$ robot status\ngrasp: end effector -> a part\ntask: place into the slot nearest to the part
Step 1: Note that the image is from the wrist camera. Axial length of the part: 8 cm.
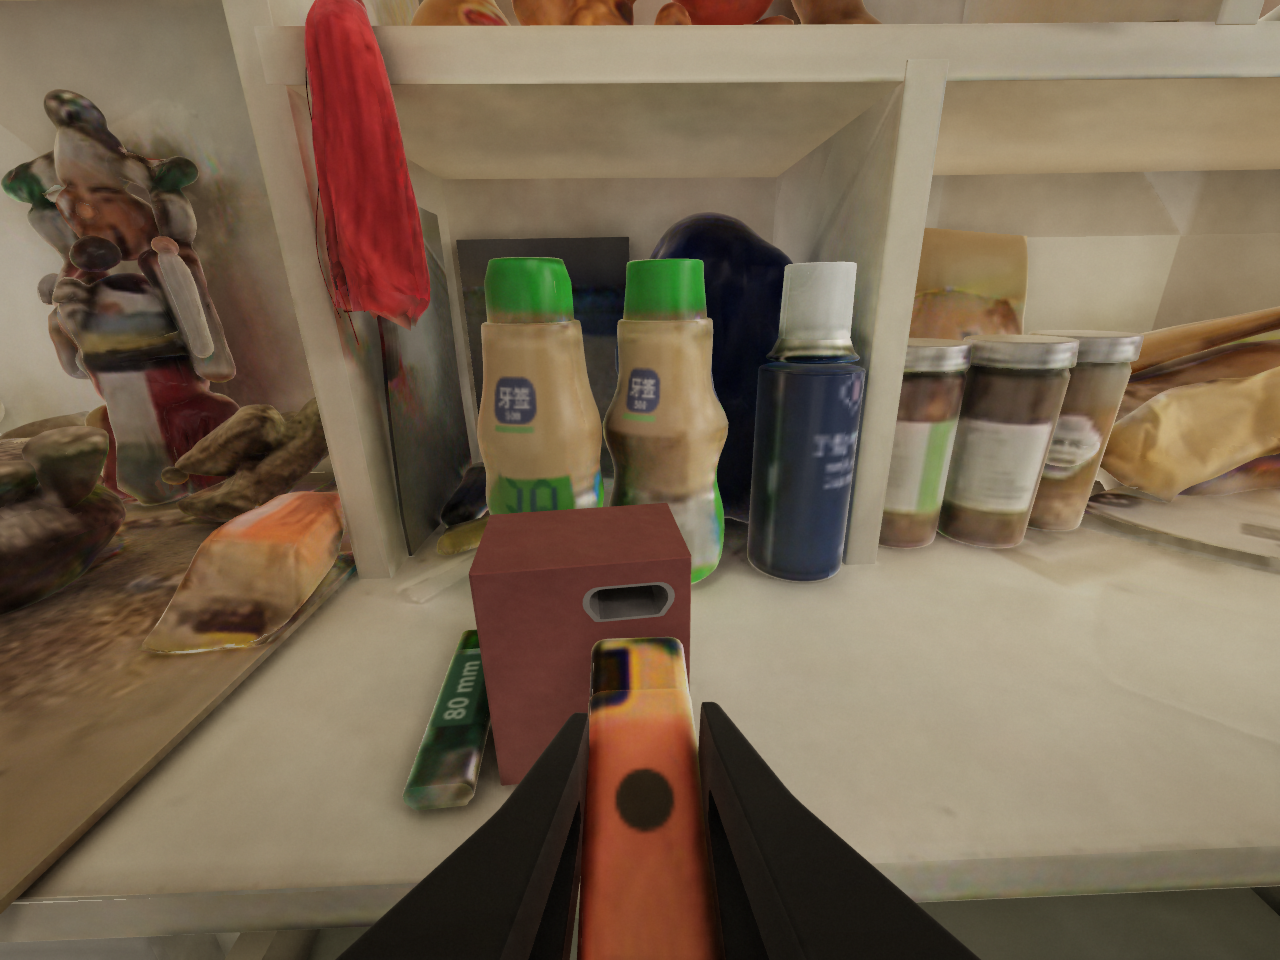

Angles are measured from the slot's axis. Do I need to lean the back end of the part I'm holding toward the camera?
Yes.
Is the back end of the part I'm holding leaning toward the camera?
No.
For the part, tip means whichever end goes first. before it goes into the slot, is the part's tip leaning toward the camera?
yes
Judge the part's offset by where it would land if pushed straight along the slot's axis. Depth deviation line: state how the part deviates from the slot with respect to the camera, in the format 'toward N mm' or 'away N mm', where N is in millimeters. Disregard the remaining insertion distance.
toward 3.6 mm
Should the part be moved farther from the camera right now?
Yes
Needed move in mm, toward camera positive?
-3.6 mm
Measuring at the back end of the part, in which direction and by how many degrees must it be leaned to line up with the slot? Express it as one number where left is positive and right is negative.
-7°
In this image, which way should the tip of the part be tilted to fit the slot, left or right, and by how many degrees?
Left, 7 degrees
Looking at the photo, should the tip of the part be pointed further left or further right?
It should be pointed further left.
